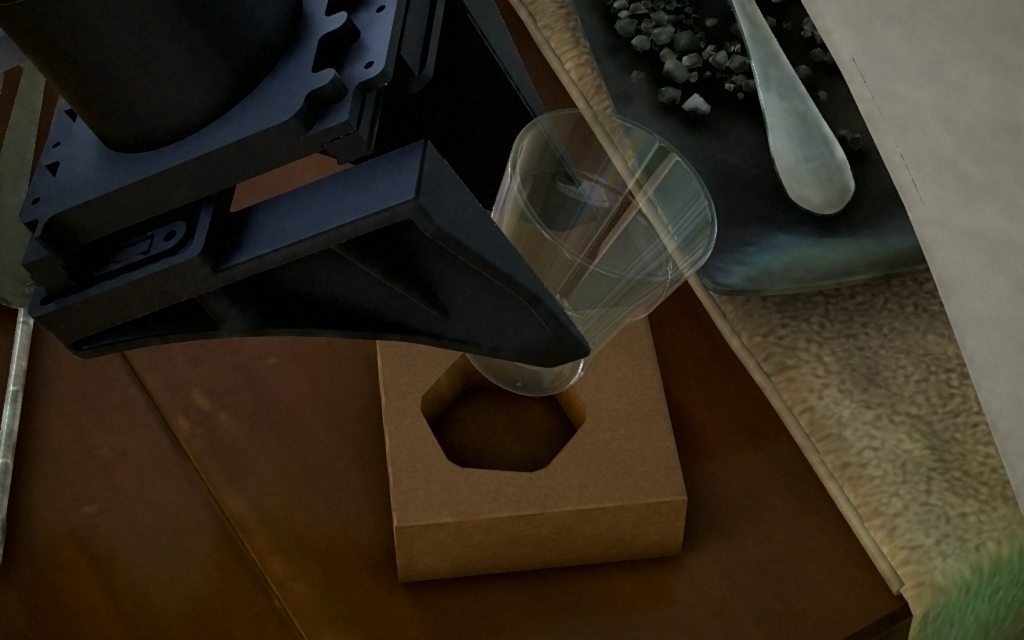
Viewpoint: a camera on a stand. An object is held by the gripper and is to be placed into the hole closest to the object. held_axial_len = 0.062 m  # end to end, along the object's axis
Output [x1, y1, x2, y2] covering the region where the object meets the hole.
[300, 130, 760, 590]
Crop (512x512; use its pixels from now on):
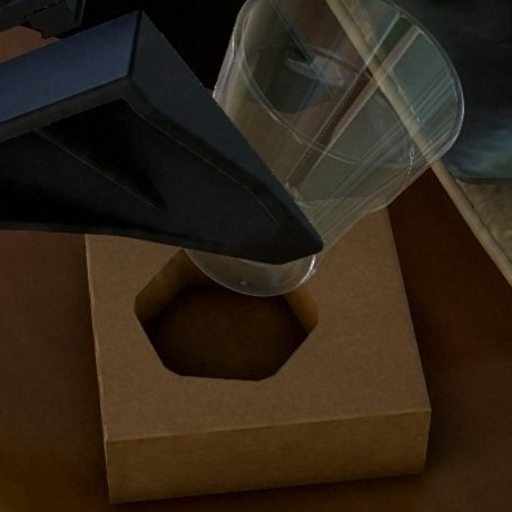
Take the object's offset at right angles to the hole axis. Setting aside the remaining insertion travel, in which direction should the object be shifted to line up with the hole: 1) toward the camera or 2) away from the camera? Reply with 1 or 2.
2
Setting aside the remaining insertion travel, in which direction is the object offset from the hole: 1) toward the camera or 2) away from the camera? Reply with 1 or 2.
1
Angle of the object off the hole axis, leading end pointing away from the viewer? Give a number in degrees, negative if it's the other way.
+1
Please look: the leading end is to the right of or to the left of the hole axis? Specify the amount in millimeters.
Right, 4 mm
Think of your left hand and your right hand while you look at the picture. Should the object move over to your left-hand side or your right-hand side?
It should move over to the left-hand side.
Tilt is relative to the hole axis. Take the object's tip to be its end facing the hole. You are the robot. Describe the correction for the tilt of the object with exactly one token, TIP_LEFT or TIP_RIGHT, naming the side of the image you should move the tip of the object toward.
TIP_RIGHT
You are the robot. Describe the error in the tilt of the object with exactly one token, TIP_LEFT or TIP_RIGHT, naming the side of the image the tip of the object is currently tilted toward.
TIP_LEFT
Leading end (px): x=244, y=236
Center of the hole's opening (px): x=226, y=310
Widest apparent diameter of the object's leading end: 151 px
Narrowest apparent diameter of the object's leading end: 109 px
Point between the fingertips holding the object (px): x=304, y=180
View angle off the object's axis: 44°
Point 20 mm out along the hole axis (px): x=226, y=258
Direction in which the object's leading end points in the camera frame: [-0.37, 0.59, 0.72]
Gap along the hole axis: 33 mm
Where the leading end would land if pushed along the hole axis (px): x=243, y=322
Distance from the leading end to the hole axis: 6 mm
